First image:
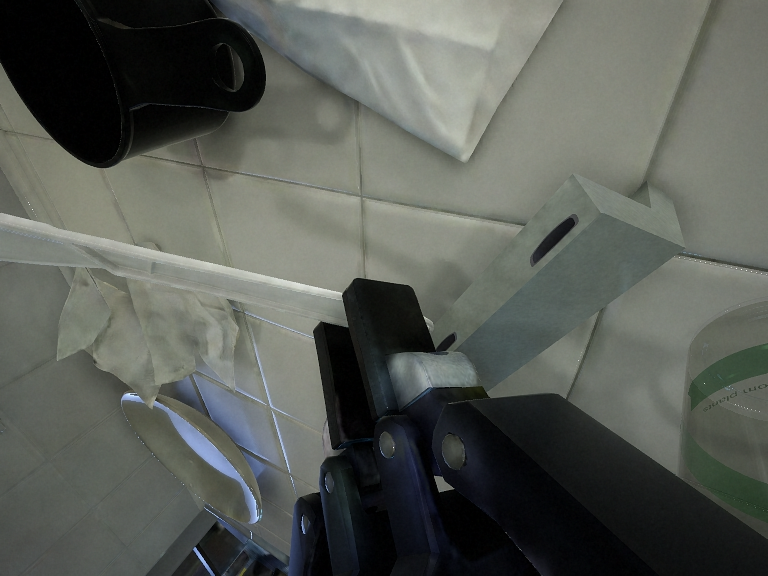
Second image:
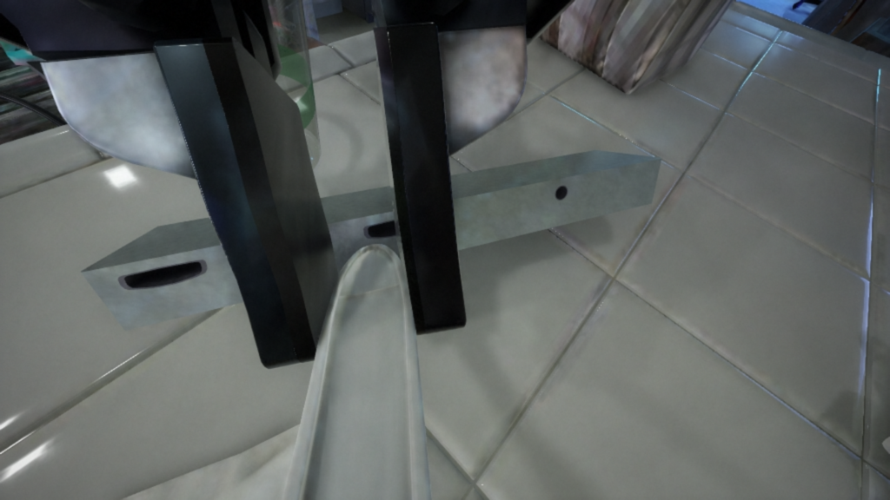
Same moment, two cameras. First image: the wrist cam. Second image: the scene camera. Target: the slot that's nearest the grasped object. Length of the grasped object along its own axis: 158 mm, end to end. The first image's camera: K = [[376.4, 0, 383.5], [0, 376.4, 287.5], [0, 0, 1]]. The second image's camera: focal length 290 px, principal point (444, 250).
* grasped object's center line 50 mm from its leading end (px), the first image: (286, 297)
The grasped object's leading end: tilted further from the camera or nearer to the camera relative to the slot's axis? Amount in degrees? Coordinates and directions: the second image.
further, 5°
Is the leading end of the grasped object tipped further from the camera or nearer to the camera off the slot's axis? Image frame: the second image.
further
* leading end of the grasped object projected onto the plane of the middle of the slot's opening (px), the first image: (454, 334)
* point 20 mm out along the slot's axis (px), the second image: (411, 257)
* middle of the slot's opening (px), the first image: (443, 346)
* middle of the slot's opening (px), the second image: (395, 227)
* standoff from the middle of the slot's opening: 8.8 mm
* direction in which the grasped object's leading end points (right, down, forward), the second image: [-0.21, -0.34, 0.92]
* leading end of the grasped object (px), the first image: (432, 329)
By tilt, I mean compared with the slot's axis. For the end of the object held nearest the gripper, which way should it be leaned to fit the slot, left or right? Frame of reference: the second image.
right
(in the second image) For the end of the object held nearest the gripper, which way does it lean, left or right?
left
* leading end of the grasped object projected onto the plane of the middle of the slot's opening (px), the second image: (369, 235)
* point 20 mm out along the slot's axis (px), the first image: (392, 336)
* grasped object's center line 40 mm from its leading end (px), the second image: (364, 361)
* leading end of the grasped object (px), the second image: (372, 248)
